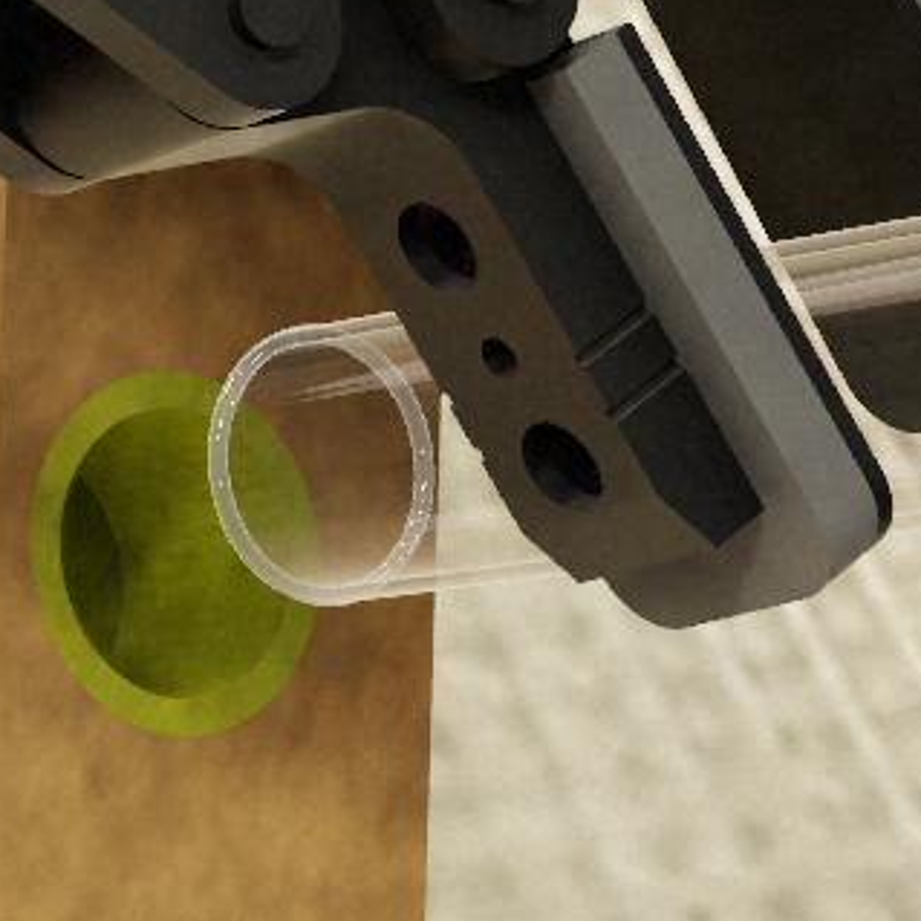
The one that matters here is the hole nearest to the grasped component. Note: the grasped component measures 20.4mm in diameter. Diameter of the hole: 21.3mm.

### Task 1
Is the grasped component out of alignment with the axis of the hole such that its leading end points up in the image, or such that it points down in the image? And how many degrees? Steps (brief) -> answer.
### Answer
Leading end at [316, 466]
50 mm back along its center line: [784, 394]
If it were straight, that would be at [791, 382]
The difference has a component of 10.6 px down in the image
At about 15.15 px/mm, that's 10.6 / 15.15 = 0.7 mm
Its tail end leans asin(0.7 / 50) = 1° that way, so its leading end points up in the image
Final answer: 1 deg up

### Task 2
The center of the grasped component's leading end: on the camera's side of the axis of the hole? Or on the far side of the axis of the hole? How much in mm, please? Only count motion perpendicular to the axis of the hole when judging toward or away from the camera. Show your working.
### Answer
Leading end at [316, 466], hole at [177, 552]
Gap along the axis ≈ 8.2 mm
Pushed straight in, it lands at [246, 478]
Its miss has a component of 80.0 px away from the camera
Scale that way ≈ 10.74 px/mm
Offset = 80.0 / 10.74 = 7.4 mm
Final answer: 7.4 mm to the far side

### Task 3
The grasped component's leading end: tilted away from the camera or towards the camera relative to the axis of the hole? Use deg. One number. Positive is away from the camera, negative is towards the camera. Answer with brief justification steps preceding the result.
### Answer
If it were straight, the grasped component would be seen about 40° from end-on
It's seen about 39° from end-on
Its tail end leans 40 - 39 = 1° towards the camera, so its leading end points away from the camera
Final answer: +1

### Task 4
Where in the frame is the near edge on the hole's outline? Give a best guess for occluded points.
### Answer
[62, 572]

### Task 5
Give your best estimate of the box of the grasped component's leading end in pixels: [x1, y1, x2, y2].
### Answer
[204, 326, 426, 606]

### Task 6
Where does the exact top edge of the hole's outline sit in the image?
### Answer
[153, 407]

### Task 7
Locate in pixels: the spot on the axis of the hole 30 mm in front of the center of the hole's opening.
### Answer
[443, 509]

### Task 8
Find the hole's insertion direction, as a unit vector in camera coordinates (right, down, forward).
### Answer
[-0.63, 0.13, 0.77]
